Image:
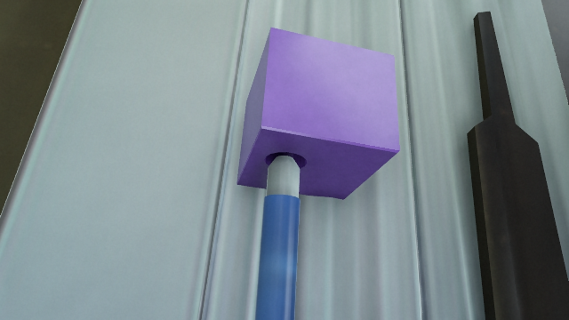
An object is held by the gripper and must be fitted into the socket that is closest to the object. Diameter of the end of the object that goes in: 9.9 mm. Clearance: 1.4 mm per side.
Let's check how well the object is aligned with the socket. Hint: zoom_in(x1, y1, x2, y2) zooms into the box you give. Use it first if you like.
zoom_in(190, 130, 350, 290)
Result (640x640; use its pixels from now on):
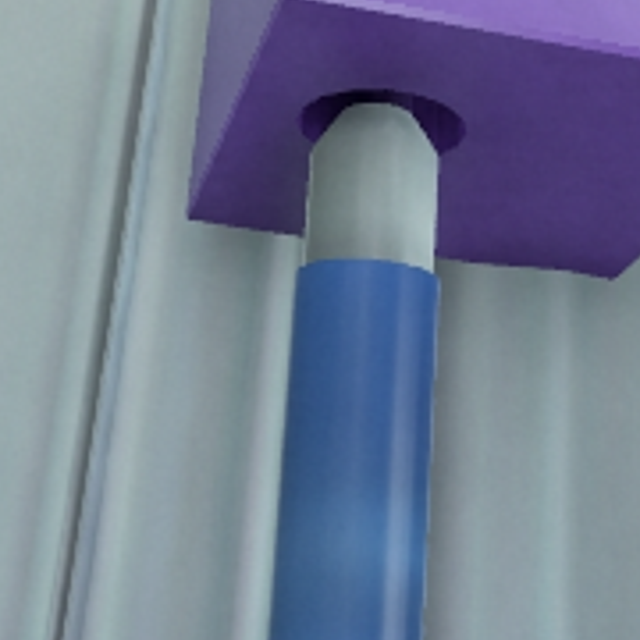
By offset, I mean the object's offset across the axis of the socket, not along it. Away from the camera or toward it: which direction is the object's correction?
Away from the camera.
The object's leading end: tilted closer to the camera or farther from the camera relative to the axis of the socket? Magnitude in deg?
Closer, 5°
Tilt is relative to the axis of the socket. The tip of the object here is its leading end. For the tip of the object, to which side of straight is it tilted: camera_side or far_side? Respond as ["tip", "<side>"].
["tip", "camera_side"]
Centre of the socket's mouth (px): [381, 127]
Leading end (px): [377, 115]
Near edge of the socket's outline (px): [384, 89]
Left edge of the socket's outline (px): [296, 121]
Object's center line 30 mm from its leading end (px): [351, 543]
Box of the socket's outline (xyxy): [296, 89, 466, 161]
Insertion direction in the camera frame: [0.06, -0.90, 0.43]
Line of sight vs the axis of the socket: 65°
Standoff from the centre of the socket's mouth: 0.0021 m
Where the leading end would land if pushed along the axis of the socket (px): [379, 88]
